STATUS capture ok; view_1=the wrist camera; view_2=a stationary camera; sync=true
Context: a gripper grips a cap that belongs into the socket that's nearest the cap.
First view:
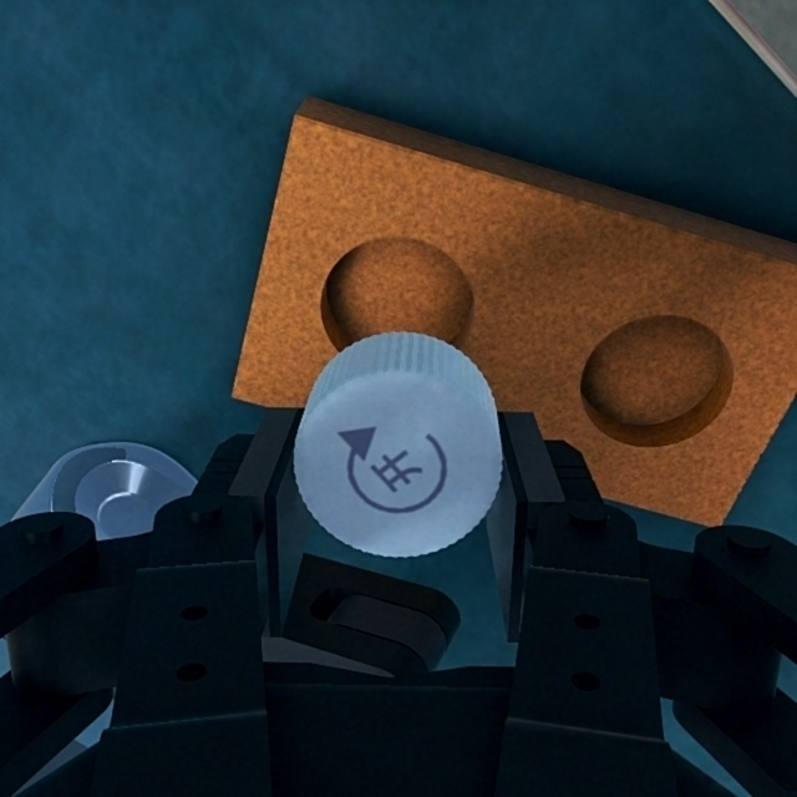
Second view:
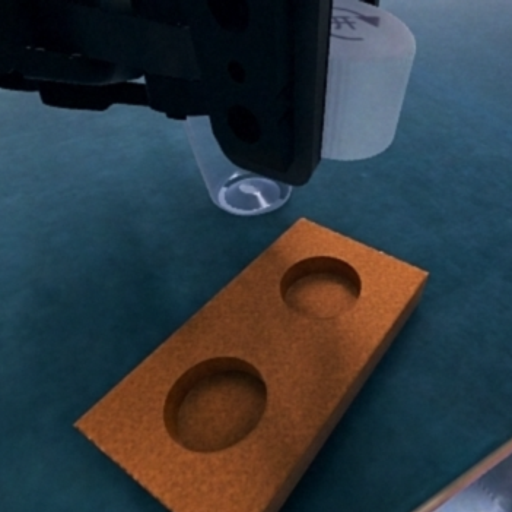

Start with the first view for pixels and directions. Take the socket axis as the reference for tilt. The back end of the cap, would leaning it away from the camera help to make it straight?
Yes
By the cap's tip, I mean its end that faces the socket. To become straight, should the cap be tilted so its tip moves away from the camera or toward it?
It should be tilted so its tip moves toward the camera.
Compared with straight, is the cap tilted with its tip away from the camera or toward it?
It's tilted with its tip away from the camera.
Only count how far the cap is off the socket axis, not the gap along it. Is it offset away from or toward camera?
Toward
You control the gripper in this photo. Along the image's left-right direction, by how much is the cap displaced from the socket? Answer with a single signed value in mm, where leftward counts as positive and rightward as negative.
-3.4 mm
